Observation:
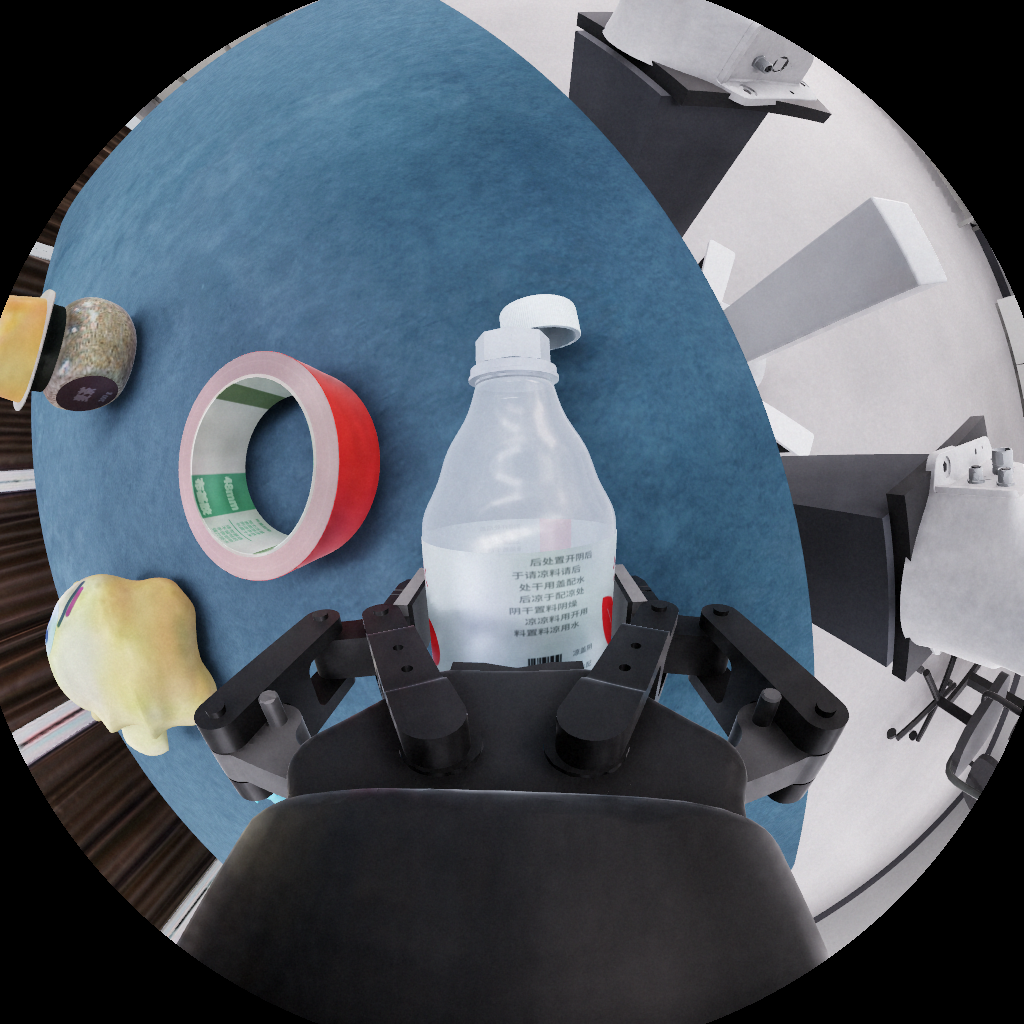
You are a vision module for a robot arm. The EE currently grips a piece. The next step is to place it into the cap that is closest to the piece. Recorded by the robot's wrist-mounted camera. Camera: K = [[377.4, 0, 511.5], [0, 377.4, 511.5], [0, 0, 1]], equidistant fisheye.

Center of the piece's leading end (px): (512, 339)
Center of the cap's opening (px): (542, 340)
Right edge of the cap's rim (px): (576, 336)
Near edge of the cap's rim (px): (541, 327)
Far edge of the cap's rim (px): (542, 350)
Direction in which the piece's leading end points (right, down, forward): [-0.03, -0.99, -0.11]
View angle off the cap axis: 71 degrees
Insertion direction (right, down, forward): [-0.13, -0.99, -0.10]
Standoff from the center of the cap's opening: 3.6 mm
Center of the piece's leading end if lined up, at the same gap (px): (543, 348)
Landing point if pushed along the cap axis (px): (510, 330)
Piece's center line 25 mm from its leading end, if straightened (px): (521, 405)
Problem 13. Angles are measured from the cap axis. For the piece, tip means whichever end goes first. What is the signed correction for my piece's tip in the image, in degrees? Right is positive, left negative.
-6°
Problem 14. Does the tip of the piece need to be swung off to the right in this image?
No.
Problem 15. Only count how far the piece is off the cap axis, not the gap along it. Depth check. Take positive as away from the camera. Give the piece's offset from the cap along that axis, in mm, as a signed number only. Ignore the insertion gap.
-15.7
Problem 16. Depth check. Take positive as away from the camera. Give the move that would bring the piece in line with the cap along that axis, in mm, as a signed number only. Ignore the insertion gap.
+15.7
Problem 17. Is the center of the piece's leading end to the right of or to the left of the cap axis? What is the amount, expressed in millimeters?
Left, 11.1 mm
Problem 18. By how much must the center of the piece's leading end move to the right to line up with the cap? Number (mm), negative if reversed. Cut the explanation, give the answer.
11.1
